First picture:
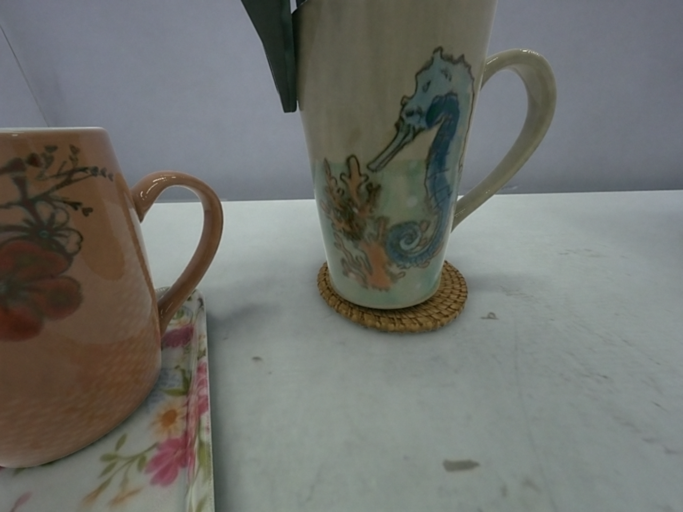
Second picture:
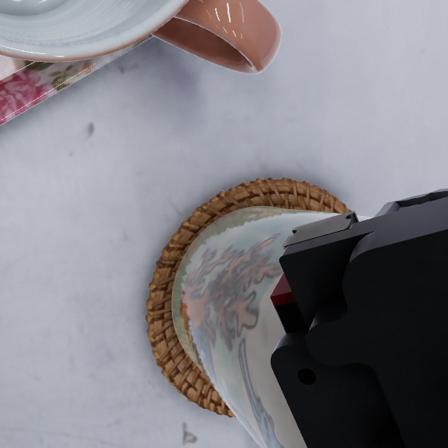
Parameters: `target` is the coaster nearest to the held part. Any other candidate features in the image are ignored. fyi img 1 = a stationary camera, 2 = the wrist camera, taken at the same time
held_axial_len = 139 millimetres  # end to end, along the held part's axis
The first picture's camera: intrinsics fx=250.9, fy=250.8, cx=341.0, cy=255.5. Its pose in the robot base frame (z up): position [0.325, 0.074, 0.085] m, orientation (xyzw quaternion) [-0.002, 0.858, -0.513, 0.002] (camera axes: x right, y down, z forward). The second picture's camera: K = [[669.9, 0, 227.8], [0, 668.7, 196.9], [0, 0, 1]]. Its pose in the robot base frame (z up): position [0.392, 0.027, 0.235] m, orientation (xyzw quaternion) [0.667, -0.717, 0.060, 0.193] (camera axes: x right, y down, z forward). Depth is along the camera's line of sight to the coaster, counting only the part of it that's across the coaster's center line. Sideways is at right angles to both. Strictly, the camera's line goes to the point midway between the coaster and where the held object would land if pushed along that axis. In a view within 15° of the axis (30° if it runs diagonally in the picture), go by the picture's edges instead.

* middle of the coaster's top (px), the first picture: (391, 273)
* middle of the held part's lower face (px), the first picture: (383, 276)
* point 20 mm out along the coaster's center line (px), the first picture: (394, 250)
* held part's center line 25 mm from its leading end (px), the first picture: (383, 244)
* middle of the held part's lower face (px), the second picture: (256, 294)
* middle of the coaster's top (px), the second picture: (271, 306)
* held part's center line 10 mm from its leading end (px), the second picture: (266, 300)
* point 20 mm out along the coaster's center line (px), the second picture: (292, 322)
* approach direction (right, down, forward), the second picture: [-0.36, -0.17, 0.92]
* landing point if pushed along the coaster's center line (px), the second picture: (253, 292)
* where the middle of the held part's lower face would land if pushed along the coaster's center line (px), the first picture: (382, 280)
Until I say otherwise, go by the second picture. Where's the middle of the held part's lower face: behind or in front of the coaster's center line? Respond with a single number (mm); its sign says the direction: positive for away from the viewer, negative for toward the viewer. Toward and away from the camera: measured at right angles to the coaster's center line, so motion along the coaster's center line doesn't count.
-11.4
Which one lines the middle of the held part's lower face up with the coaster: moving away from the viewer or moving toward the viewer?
away
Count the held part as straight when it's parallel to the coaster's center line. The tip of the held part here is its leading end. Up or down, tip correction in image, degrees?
Up 4°
